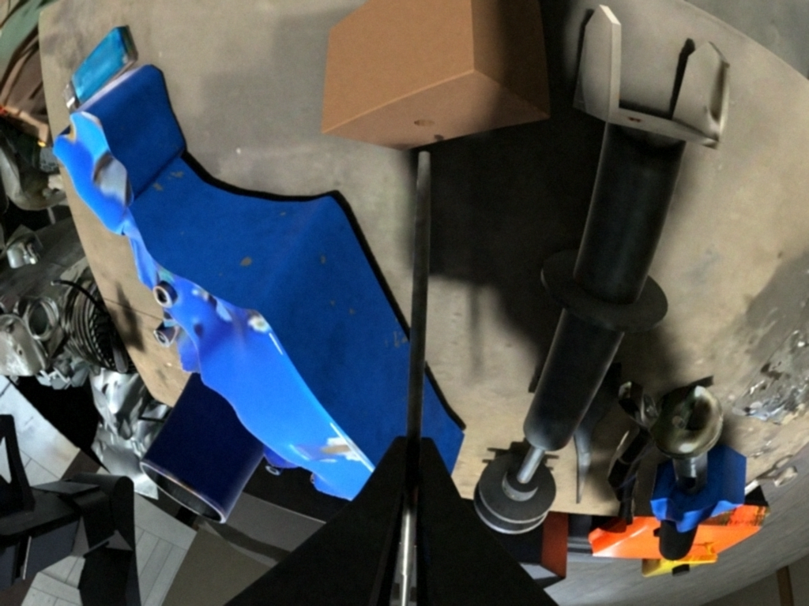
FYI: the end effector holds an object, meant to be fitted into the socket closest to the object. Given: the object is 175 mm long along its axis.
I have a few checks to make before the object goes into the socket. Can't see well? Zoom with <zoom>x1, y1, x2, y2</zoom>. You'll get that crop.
<zoom>290, 70, 490, 270</zoom>
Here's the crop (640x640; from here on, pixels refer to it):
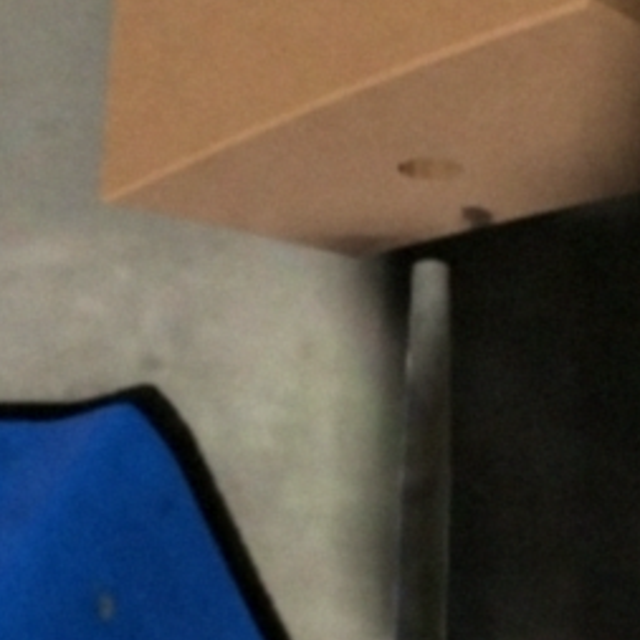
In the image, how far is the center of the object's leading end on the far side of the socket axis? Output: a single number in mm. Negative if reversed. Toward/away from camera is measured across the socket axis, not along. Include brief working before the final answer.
Leading end at (431, 267), socket at (430, 169)
Gap along the axis ≈ 10.2 mm
Pushed straight in, it lands at (432, 160)
Its miss has a component of 9.1 px toward the camera
Scale that way ≈ 3.64 px/mm
Offset = 9.1 / 3.64 = 2.5 mm
Final answer: -2.5
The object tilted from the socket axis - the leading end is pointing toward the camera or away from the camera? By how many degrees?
6 degrees away
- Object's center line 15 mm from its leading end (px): (426, 431)
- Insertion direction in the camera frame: [0.02, -0.99, -0.13]
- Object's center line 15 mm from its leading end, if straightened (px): (428, 434)
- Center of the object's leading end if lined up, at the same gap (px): (429, 274)
